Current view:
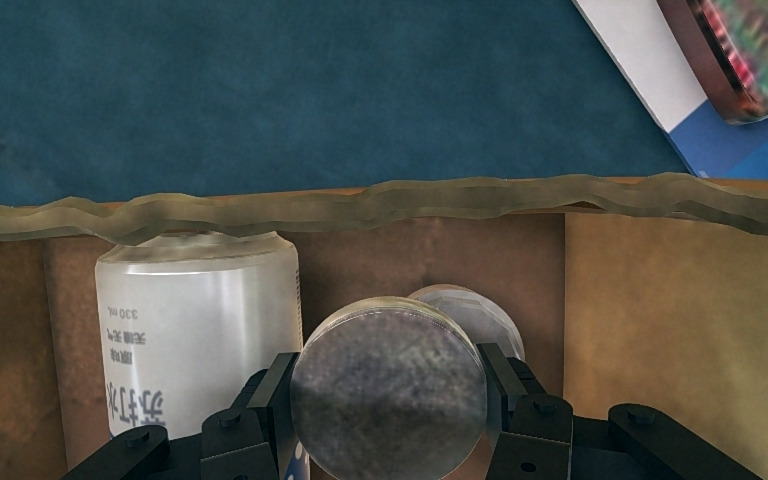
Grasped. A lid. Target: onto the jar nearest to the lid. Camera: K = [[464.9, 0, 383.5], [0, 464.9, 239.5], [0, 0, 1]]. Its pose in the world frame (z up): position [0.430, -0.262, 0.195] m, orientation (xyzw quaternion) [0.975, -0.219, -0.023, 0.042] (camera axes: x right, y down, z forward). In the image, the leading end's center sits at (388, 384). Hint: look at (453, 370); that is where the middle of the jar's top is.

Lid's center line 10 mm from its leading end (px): (388, 401)
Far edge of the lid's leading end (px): (402, 468)

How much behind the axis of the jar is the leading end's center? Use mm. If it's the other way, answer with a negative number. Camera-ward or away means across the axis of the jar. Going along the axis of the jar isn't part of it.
-7
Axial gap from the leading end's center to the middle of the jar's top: 22 mm
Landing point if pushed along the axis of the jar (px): (389, 360)
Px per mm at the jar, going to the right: 2.9

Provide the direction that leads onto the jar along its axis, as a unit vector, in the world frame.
[0.00, 0.00, -1.00]
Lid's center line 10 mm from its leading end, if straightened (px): (388, 398)
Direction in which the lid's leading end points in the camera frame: [0.01, -0.16, 0.99]

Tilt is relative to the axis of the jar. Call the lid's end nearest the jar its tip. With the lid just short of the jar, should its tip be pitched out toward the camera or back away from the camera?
Back away from the camera

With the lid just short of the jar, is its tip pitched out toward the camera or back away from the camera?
Out toward the camera
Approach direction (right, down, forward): [0.03, -0.09, 1.00]

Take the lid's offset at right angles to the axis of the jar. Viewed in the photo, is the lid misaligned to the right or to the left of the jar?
Left
